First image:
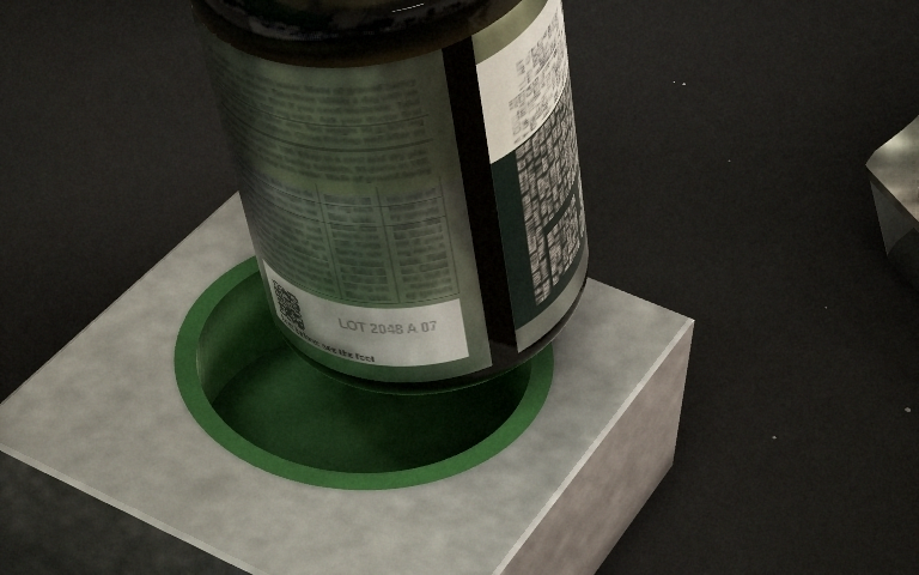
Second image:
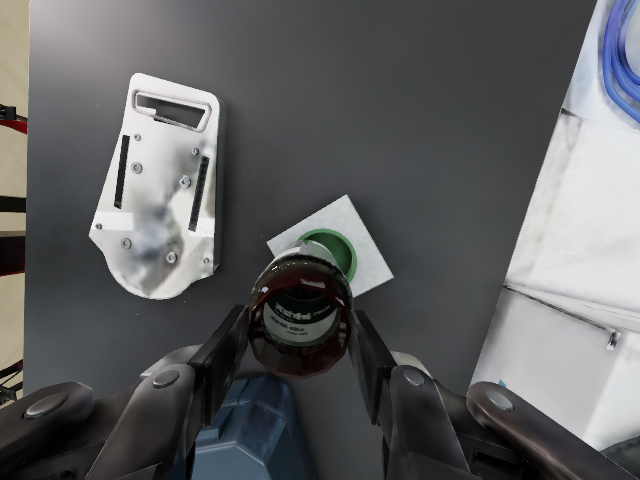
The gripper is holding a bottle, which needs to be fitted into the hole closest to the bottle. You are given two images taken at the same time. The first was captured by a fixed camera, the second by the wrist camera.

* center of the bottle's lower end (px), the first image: [430, 286]
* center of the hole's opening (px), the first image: [364, 352]
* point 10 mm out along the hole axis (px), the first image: [365, 313]
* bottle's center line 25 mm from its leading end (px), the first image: [413, 193]
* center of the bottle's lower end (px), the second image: [305, 268]
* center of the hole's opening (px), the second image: [322, 262]
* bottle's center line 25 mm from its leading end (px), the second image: [305, 275]
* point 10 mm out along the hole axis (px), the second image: [321, 264]
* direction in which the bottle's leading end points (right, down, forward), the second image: [-0.05, -0.12, 0.99]
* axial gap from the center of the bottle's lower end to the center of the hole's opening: 5 mm
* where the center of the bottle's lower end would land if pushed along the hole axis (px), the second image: [306, 267]
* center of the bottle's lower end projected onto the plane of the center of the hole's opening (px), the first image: [429, 307]

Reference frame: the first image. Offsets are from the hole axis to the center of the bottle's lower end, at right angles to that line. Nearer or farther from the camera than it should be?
farther

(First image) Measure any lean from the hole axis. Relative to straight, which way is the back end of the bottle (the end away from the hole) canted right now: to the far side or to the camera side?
Camera side

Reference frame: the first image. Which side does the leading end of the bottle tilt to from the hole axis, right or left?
right

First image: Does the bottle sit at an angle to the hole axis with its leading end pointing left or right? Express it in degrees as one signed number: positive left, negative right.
-9

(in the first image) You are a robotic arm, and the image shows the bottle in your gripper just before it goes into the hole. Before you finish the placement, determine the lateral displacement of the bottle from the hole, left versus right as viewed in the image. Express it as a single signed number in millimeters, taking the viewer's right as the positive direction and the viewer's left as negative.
+13 mm

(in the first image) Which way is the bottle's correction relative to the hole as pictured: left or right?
Left

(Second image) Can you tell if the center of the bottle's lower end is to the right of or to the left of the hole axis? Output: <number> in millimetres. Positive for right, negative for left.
-18

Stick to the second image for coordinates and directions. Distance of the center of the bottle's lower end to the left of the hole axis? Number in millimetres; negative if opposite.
18
